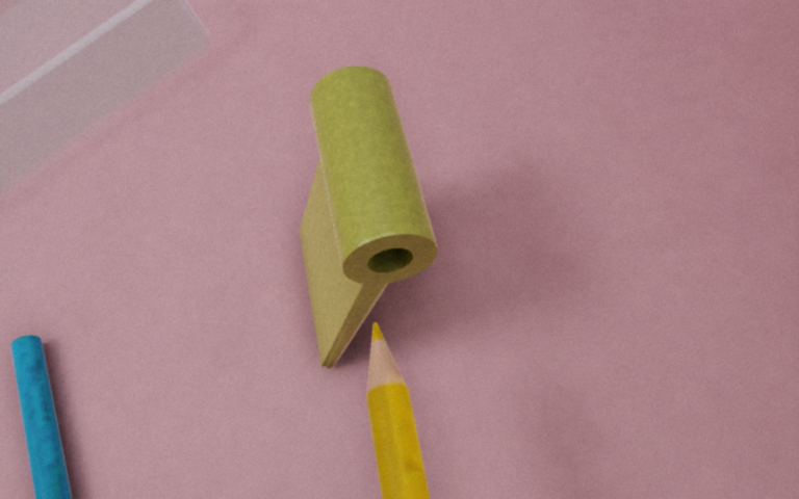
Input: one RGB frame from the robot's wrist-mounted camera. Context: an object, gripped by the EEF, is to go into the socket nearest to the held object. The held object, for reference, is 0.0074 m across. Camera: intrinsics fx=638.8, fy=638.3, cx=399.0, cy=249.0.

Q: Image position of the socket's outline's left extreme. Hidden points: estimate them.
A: (367, 266)

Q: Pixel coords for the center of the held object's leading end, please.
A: (375, 323)

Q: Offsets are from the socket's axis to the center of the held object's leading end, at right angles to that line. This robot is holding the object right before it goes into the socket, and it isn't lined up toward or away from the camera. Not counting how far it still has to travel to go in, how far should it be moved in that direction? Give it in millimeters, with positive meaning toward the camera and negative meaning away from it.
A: +5.9 mm

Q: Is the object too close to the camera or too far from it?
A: Too far

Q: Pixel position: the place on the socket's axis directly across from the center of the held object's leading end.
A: (400, 303)

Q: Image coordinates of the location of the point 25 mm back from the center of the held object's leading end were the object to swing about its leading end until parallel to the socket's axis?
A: (404, 463)

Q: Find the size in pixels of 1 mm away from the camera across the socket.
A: 2.7

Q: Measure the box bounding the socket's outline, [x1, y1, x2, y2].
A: [367, 248, 413, 272]

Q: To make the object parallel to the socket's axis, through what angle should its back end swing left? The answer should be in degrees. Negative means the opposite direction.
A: -2

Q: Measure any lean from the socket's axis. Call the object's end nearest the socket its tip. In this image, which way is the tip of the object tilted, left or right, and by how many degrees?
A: Right, 2 degrees

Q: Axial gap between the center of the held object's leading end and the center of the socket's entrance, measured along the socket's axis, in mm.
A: 8.6 mm

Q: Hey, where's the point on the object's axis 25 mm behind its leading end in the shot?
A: (399, 462)

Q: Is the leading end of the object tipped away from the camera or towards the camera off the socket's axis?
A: away

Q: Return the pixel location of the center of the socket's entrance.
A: (390, 260)
